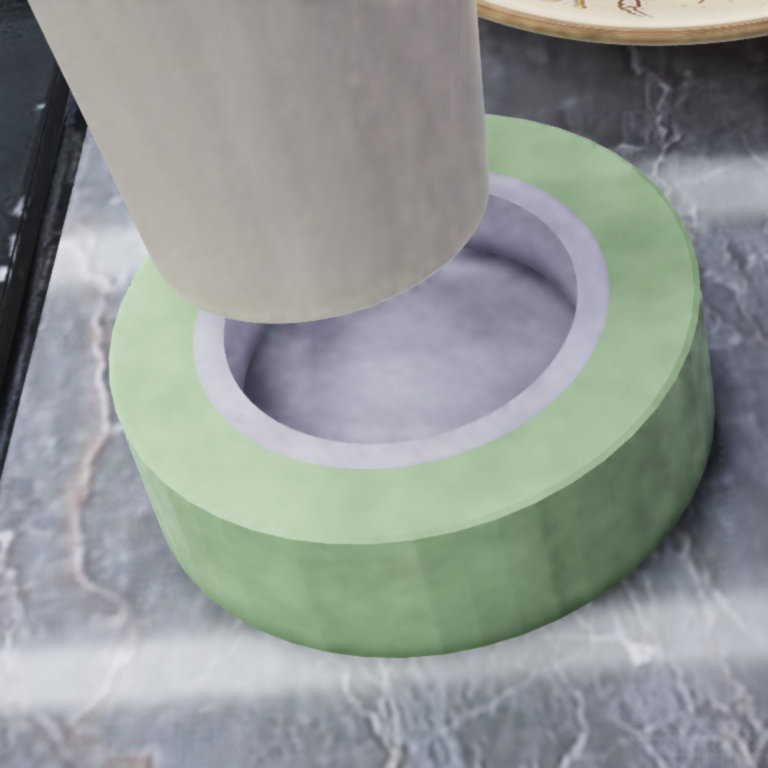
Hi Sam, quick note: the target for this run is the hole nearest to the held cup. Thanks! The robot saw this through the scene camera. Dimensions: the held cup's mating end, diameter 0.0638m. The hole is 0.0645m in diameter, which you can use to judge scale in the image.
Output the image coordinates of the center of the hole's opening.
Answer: (399, 308)
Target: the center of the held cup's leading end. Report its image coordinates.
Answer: (322, 222)
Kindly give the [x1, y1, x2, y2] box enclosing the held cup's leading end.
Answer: [159, 124, 488, 329]
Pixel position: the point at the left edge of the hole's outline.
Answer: (225, 354)
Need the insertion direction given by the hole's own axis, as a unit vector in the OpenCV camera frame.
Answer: [0.18, 0.68, 0.71]
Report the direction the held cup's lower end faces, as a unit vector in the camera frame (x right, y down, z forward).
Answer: [0.20, 0.76, 0.62]
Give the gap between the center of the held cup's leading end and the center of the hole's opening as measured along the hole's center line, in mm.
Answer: 18 mm
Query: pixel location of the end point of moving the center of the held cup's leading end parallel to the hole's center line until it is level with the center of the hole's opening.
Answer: (341, 293)
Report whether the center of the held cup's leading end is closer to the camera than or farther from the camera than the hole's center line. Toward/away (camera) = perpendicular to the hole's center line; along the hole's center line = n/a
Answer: Farther
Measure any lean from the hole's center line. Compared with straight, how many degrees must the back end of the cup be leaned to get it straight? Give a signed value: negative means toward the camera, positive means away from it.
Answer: -7°
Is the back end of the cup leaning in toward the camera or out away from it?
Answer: away
